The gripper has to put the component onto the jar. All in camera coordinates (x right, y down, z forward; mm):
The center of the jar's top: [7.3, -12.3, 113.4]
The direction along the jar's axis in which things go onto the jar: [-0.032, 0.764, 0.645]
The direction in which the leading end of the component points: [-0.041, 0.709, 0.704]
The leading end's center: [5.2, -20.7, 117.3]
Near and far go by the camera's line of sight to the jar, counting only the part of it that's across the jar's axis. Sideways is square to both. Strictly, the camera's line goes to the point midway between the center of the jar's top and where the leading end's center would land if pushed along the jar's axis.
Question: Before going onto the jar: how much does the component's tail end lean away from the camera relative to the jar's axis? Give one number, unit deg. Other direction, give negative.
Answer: -5
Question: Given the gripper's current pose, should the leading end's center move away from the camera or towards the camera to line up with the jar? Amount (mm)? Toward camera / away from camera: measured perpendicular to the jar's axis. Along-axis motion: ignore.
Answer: towards, 8.1 mm
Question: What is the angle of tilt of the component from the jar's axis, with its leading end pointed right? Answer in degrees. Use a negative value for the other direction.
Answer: -1
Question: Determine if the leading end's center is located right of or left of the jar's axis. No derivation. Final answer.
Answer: left
